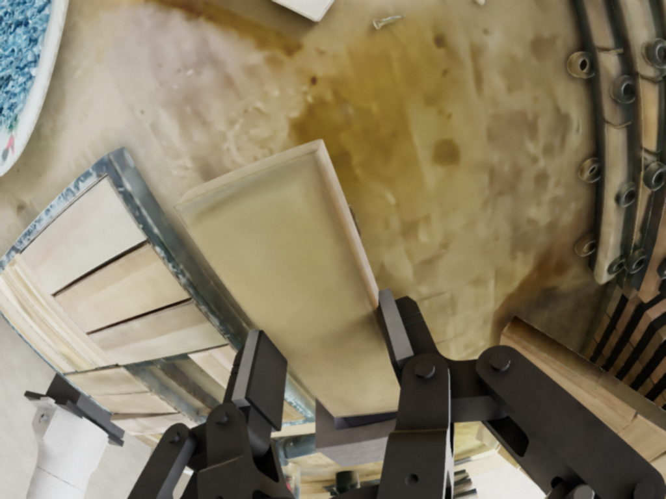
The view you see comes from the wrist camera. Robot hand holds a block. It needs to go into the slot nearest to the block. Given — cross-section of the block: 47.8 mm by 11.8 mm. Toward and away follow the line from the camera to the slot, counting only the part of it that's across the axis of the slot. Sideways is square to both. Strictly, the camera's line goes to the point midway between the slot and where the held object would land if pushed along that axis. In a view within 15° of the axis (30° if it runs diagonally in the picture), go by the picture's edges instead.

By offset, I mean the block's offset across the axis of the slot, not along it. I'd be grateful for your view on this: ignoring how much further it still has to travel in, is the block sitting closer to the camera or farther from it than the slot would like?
farther
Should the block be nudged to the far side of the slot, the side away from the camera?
No
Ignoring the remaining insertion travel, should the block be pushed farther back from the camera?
No.
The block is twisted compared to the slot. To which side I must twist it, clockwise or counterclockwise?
Counterclockwise
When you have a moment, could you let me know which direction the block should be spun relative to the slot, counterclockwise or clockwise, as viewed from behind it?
Counterclockwise
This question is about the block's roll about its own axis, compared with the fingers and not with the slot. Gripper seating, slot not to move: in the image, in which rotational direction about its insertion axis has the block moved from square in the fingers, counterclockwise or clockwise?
Clockwise
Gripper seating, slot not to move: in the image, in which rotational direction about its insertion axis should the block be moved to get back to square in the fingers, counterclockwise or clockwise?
Counterclockwise
